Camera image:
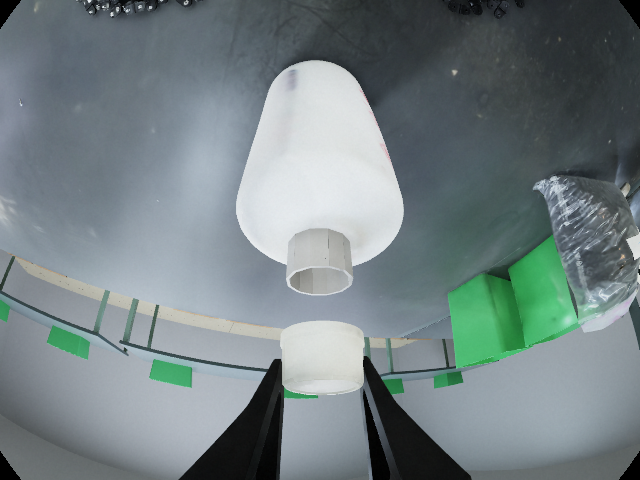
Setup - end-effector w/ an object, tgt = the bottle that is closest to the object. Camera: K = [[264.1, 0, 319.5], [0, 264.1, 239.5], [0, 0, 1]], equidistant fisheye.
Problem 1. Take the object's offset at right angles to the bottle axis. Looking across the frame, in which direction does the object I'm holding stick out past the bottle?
To the right.
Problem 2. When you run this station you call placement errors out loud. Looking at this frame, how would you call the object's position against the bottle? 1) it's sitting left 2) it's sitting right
2
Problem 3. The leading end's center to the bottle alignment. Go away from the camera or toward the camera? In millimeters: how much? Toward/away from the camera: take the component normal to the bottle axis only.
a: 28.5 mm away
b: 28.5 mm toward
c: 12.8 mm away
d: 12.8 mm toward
d
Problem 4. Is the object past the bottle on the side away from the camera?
Yes
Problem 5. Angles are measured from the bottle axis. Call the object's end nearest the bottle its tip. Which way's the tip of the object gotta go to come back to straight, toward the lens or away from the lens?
Toward
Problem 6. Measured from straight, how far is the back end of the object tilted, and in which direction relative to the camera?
10°, toward the camera
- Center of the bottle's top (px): (319, 282)
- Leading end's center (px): (322, 337)
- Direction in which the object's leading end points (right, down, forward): [-0.02, -0.71, 0.71]
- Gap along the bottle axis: 23.8 mm
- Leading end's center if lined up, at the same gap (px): (320, 330)
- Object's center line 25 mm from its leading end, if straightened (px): (323, 387)
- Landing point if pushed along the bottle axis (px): (321, 292)
